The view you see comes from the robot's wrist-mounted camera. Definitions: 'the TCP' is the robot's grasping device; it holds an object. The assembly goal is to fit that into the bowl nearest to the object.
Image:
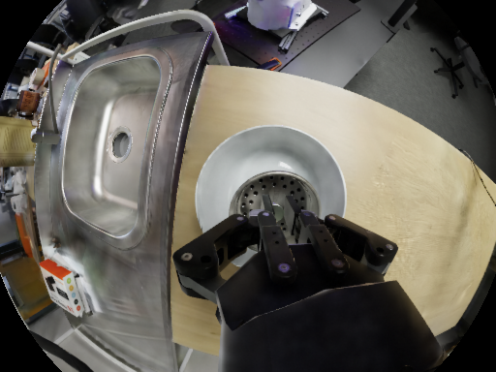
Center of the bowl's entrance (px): [272, 204]
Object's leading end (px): [273, 206]
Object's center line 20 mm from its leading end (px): [275, 216]
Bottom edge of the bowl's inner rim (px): [269, 272]
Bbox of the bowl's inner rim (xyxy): [197, 126, 345, 272]
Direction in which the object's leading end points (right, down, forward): [0.04, -0.33, 0.94]
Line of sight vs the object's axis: 26°

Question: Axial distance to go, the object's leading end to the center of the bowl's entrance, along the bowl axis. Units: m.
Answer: Can't tell exactly from nearly end-on: probably 0.008 to 0.029 m. A look from the side would settle it.
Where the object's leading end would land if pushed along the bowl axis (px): [272, 201]
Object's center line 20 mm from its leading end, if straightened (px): [274, 210]

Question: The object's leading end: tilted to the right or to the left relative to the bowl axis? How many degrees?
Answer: Left, 3°

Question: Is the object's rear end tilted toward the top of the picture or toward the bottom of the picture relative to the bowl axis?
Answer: Down

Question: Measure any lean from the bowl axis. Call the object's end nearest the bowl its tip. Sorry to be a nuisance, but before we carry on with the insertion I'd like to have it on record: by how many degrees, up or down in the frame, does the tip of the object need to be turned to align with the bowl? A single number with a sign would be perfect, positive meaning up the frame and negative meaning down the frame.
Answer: -14°
